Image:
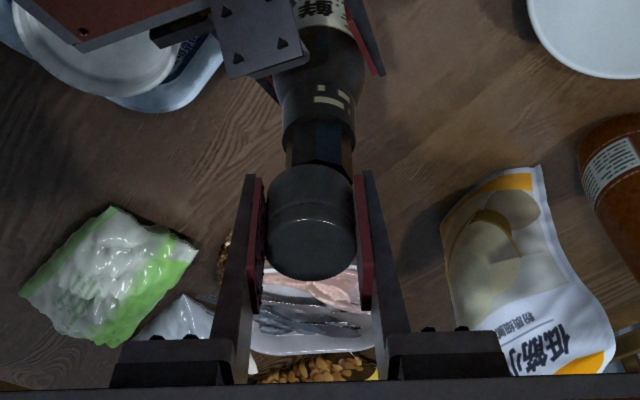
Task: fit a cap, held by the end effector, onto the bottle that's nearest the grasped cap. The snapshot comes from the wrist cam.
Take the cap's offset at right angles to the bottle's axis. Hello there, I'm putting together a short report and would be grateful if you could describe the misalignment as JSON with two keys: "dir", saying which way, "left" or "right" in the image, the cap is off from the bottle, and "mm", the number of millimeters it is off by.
{"dir": "left", "mm": 2.9}
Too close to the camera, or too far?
Too close.
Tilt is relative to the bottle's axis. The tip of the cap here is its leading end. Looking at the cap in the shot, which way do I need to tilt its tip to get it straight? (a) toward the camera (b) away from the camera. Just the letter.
a
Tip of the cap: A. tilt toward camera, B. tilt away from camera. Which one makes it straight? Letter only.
A
